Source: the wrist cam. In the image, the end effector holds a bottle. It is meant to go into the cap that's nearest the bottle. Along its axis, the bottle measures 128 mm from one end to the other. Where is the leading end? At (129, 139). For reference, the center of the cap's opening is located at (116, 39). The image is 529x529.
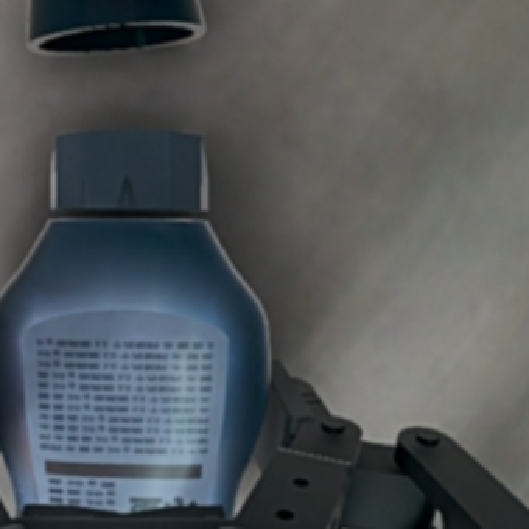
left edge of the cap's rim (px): (38, 48)
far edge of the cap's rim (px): (117, 50)
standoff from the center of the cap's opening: 23.1 mm
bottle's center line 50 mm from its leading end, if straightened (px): (147, 347)
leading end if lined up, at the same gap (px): (126, 139)
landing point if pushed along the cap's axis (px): (119, 39)
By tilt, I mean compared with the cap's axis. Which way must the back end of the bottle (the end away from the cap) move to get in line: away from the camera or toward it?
Away from the camera
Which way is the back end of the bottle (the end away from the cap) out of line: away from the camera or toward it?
Toward it
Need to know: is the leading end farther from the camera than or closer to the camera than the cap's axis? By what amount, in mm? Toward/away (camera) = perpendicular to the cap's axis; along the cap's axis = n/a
Unclear from this view: somewhere between 5.0 mm closer and 5.0 mm farther. A closer look or another angle would help.
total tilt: 9.4°
